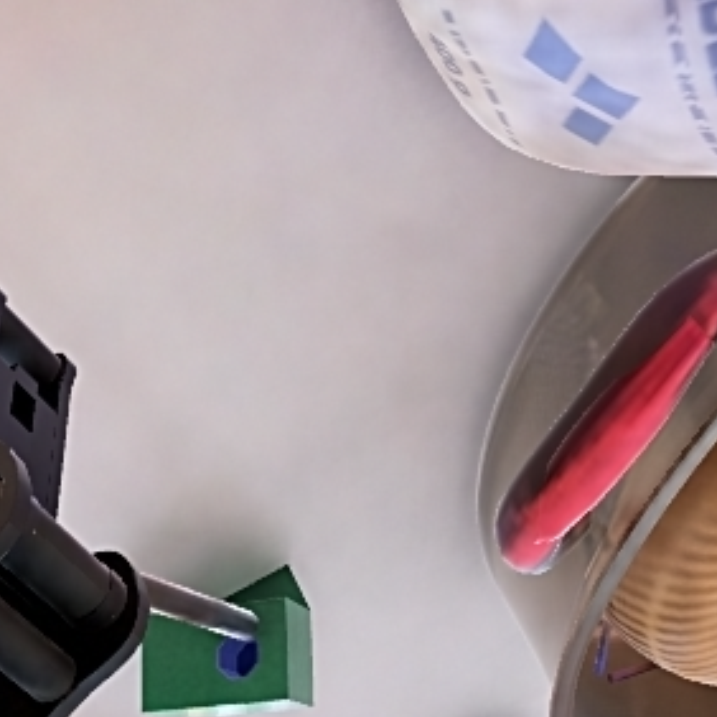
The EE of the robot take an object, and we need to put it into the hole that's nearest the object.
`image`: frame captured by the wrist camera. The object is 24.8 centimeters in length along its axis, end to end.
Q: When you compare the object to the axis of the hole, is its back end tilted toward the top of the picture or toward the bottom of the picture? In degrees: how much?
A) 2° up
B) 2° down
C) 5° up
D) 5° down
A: B
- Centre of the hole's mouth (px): [238, 655]
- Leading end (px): [247, 625]
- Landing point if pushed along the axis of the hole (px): [247, 626]
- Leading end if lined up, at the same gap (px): [237, 655]
